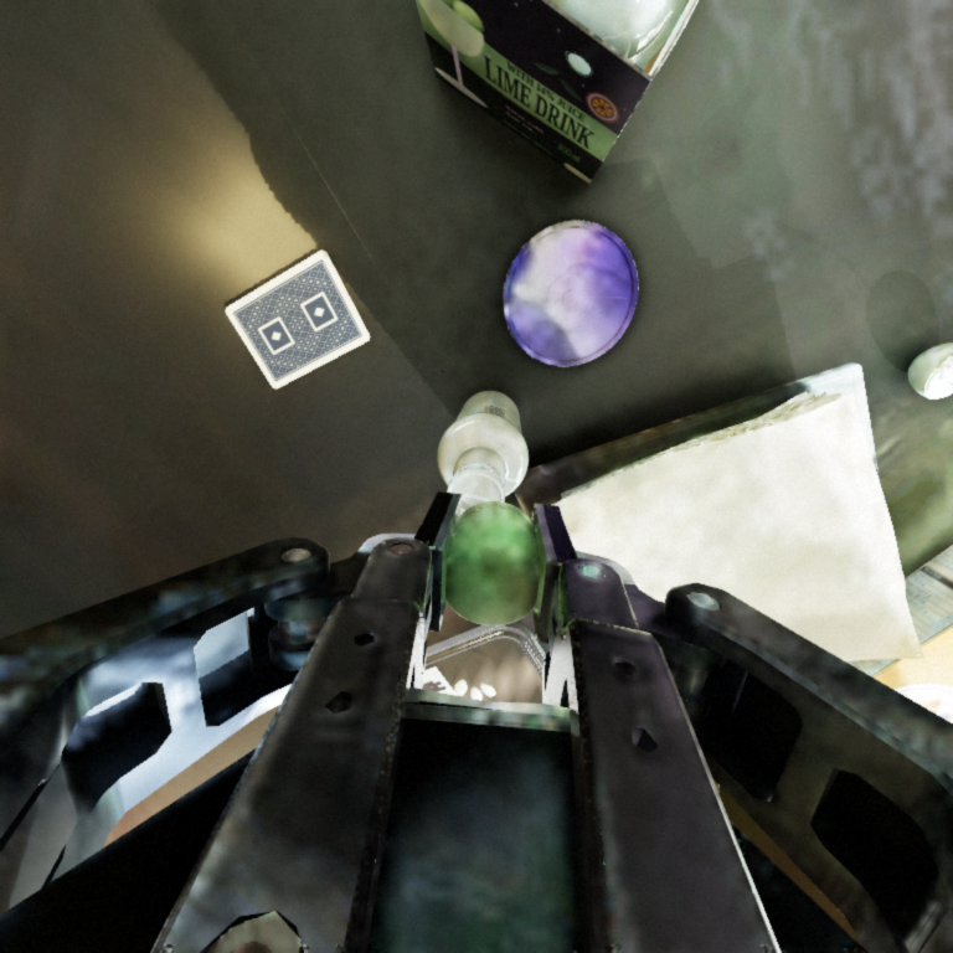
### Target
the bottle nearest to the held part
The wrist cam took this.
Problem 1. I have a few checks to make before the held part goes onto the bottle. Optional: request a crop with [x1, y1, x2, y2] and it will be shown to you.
[390, 420, 600, 630]
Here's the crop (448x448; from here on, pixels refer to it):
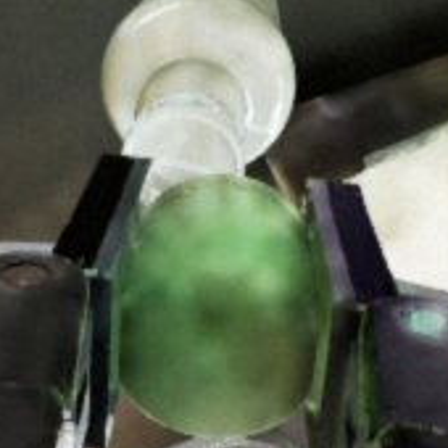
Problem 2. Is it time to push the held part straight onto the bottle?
Not yet. Swing the held part's tail end 4.4° nearer to the camera, pivoting on its leading end. Shift the held part 8.3 mm to the left and 9.4 mm further from the camera. Then push it straight on.
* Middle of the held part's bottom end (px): x=222, y=250
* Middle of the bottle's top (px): x=173, y=210
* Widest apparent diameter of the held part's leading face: 178 px
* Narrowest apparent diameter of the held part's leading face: 147 px
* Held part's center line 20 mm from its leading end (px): x=214, y=347
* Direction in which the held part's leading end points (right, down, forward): [0.09, -0.44, 0.89]
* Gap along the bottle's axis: 27.3 mm
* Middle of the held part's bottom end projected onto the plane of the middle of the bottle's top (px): x=227, y=168
